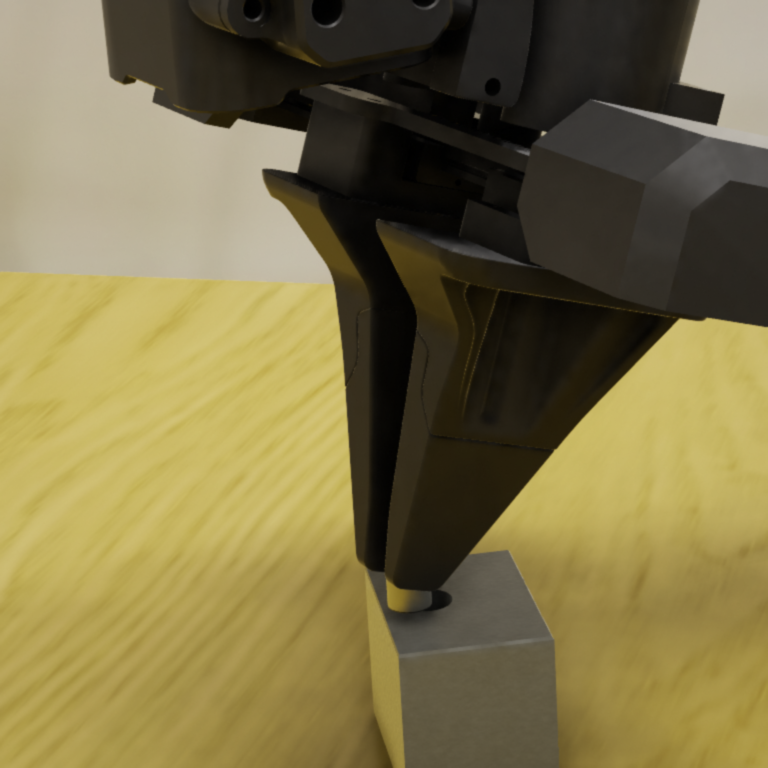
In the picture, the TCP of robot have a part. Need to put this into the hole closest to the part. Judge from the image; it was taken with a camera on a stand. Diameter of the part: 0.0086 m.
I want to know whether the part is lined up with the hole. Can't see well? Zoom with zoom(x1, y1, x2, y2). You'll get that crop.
zoom(340, 530, 480, 670)
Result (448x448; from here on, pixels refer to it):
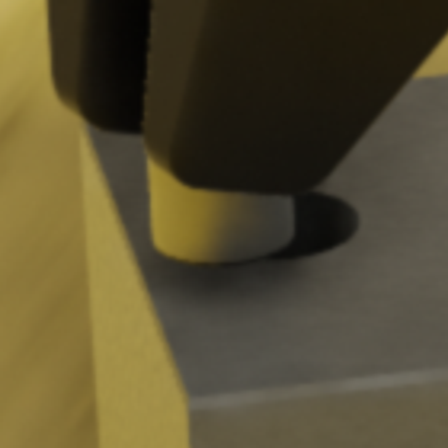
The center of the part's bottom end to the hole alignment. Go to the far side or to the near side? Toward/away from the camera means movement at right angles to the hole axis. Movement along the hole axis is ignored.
far side
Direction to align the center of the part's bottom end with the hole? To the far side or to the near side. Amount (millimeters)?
far side, 4.1 mm
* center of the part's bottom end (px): [223, 240]
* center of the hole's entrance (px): [276, 224]
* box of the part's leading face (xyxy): [153, 212, 294, 269]
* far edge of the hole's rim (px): [274, 189]
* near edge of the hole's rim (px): [279, 260]
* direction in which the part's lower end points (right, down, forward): [0.05, 0.95, 0.32]
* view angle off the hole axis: 65°
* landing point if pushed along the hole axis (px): [224, 256]
